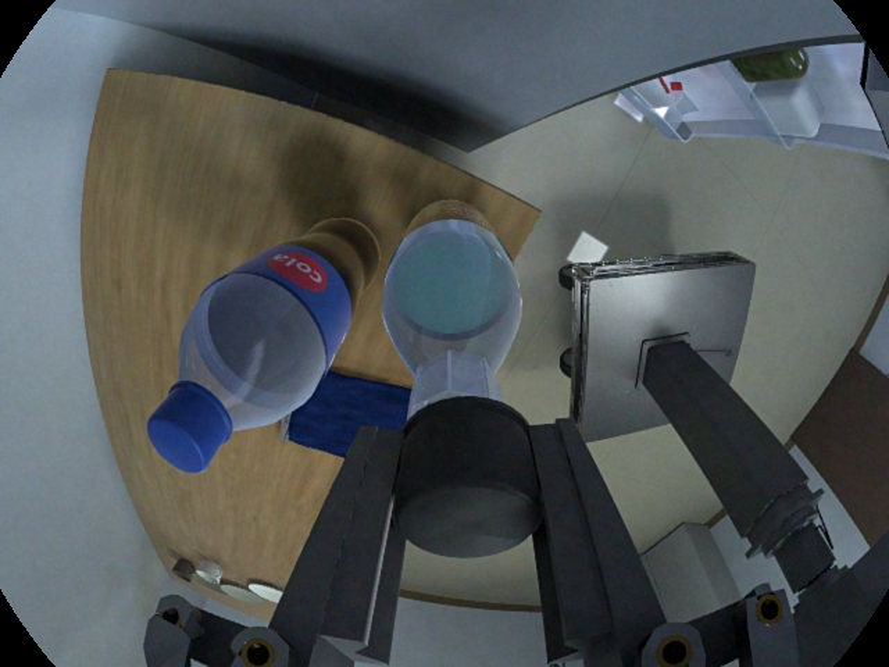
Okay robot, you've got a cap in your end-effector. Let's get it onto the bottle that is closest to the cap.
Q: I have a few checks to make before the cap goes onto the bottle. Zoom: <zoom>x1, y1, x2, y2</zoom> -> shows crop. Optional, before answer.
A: <zoom>340, 350, 590, 600</zoom>
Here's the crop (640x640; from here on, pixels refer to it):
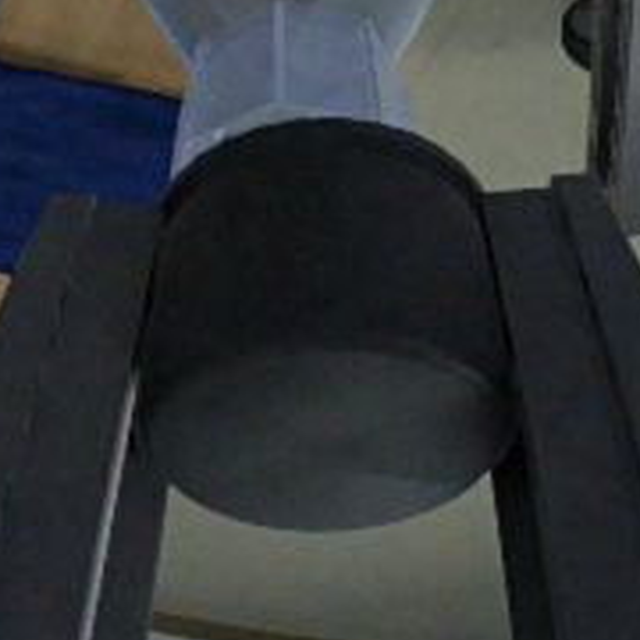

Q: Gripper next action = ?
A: Move the cap 3 mm left and 2 mm away from the camera. Then push it straight on.

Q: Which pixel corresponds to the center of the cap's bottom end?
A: (322, 254)

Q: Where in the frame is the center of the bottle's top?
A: (294, 206)

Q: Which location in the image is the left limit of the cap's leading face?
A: (149, 257)

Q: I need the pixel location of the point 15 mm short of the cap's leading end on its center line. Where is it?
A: (325, 362)

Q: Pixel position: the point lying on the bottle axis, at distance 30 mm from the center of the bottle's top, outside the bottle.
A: (299, 416)

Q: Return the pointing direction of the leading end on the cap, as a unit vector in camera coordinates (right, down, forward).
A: [0.02, -0.45, 0.89]

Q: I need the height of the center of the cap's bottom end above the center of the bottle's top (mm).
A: 10

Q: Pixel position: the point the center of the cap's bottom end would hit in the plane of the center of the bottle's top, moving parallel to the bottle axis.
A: (318, 193)
